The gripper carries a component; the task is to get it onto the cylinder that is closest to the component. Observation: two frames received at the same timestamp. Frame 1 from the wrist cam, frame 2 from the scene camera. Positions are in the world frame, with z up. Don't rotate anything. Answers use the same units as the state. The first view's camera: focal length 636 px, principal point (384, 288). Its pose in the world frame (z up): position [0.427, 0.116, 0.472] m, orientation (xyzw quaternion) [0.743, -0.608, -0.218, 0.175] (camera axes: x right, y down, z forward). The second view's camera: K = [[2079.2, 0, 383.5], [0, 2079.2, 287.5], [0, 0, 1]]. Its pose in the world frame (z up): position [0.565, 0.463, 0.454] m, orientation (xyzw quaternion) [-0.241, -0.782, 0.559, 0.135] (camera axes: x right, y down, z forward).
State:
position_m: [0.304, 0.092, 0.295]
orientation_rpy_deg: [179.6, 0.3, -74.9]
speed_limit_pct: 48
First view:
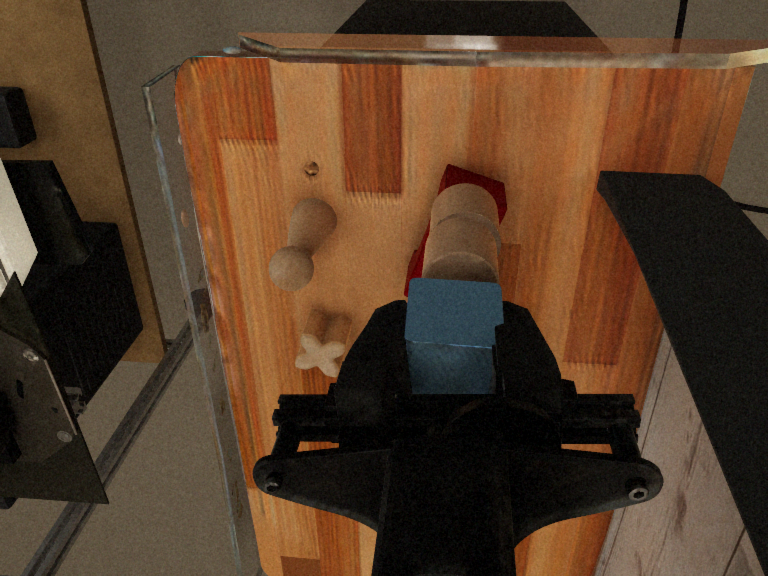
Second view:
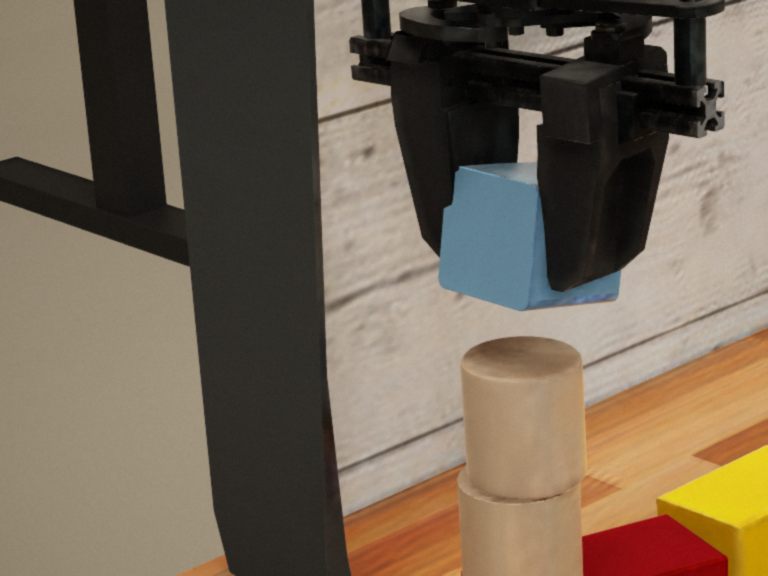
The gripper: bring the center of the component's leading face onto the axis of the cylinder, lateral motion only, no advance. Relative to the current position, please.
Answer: [0.001, -0.003, 0.000]
